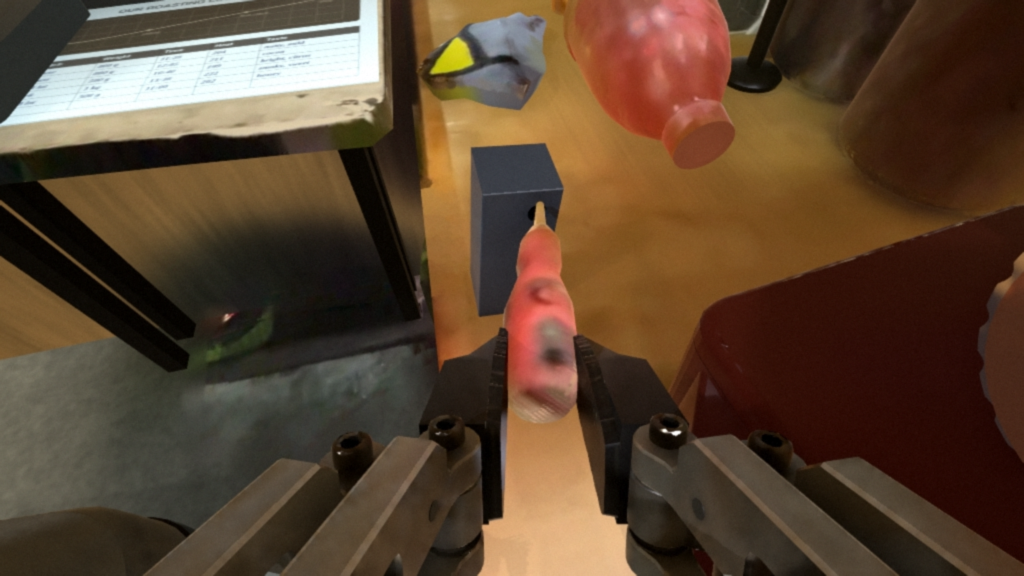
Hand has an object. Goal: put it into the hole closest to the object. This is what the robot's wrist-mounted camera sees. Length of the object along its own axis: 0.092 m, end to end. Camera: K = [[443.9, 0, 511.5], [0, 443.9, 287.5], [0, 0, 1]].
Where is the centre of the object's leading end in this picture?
(540, 205)
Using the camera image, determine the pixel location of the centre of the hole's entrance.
(537, 213)
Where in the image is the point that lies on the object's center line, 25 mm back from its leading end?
(541, 244)
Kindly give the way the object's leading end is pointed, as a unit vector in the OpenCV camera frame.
[0.03, -0.71, 0.71]
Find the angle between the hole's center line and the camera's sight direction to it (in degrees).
46 deg
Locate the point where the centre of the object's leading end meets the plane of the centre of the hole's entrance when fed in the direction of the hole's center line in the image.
(538, 200)
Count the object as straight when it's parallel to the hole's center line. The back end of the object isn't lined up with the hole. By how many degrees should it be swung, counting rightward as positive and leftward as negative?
+10°
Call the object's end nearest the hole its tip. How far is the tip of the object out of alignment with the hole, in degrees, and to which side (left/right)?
10 degrees, right
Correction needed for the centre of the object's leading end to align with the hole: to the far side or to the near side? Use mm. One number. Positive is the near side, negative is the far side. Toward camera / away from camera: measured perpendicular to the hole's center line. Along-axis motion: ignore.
-7.1
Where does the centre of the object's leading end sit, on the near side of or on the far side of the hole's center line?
near side
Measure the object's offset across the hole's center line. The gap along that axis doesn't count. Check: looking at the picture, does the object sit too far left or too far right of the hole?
Too far right
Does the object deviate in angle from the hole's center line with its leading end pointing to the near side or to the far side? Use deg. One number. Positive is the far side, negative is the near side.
12
